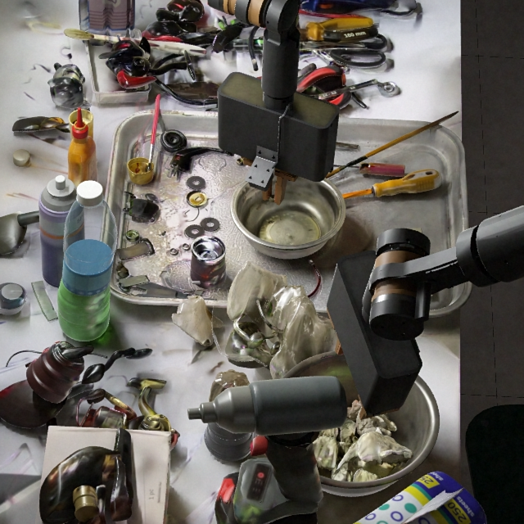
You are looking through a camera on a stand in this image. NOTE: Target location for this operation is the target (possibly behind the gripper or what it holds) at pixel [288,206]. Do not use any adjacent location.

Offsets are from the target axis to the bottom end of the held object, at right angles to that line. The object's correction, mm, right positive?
19.6 mm
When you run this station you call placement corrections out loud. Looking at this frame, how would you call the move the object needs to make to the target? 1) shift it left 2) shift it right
2
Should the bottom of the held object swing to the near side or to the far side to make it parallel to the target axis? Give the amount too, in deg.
Unclear from this view: probably between 16.0° to the near side and 25.0° to the far side. A closer look or another angle would help.
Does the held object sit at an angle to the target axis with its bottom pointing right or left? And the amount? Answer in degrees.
Can't tell exactly from this view: somewhere between 27.0° left and 14.0° right. I'd look again from closer, or from another side.
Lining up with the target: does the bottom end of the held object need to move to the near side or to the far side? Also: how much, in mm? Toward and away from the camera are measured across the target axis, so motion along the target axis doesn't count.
7.8 mm to the near side
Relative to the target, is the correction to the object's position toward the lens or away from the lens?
Toward the lens
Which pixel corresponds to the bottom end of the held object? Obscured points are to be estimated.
[272, 199]
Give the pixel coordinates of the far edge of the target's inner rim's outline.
[290, 169]
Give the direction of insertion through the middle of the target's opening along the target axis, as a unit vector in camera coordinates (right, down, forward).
[-0.04, 0.69, 0.72]
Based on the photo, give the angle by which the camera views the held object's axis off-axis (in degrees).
47.0
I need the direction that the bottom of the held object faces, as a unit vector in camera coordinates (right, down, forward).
[-0.04, 0.71, 0.70]
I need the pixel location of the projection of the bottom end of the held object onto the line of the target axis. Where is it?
[288, 205]
